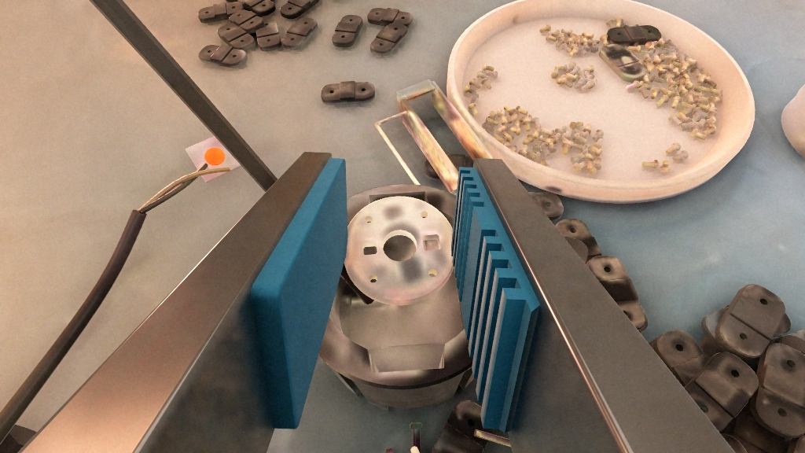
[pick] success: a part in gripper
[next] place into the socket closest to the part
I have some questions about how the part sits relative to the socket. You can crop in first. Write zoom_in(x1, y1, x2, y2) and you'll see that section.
zoom_in(300, 60, 650, 410)
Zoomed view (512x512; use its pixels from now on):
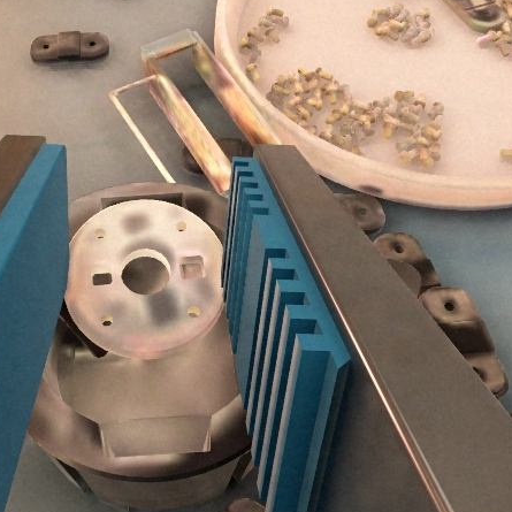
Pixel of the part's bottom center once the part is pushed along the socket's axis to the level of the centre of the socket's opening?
(146, 285)
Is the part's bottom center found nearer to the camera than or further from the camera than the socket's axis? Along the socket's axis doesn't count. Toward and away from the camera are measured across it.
further
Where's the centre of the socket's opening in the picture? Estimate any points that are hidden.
(147, 308)
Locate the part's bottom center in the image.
(145, 278)
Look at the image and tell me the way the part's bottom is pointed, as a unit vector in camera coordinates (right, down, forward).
[-0.01, 0.44, 0.90]
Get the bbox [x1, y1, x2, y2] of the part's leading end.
[62, 206, 227, 359]
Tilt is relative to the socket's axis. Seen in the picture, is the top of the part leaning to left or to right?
right
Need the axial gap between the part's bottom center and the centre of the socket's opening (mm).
2.5
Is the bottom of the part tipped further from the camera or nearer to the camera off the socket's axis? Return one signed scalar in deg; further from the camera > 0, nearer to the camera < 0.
6
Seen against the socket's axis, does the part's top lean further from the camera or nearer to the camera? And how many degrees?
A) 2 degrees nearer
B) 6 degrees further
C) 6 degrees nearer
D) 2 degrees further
C
